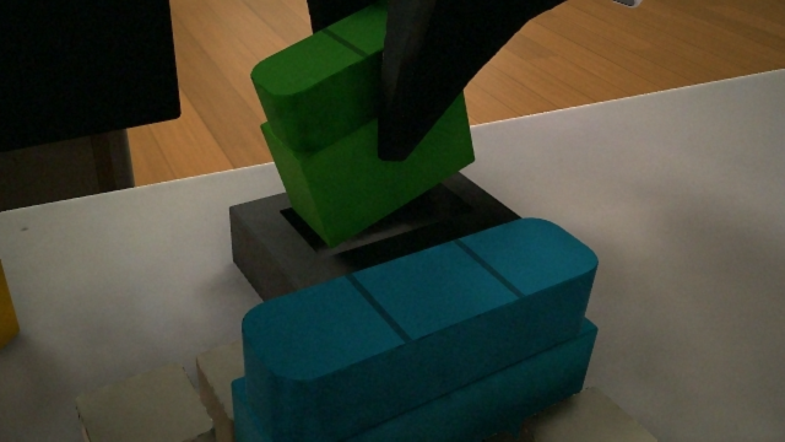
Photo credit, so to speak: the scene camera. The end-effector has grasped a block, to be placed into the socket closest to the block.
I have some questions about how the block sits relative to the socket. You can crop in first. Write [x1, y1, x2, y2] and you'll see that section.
[170, 0, 530, 360]
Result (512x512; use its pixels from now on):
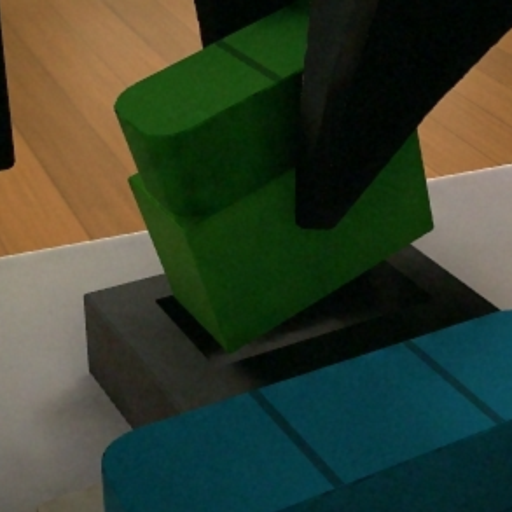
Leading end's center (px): [304, 262]
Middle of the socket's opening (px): [296, 299]
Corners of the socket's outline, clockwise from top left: [153, 300], [363, 243], [435, 298], [215, 367]
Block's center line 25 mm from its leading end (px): [281, 183]
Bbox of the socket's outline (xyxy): [153, 243, 435, 367]
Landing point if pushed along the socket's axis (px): [301, 303]
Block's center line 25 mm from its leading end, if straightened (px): [309, 172]

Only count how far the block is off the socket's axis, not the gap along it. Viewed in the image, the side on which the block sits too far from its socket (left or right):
Right

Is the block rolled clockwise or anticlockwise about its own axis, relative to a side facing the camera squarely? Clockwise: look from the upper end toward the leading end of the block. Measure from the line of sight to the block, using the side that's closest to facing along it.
Anticlockwise

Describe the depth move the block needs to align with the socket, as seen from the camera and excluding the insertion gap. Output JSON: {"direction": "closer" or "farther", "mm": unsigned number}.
{"direction": "farther", "mm": 2.0}

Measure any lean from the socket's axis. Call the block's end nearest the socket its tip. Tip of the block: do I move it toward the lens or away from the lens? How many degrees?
Toward the lens, 10.0°

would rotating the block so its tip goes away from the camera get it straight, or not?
no
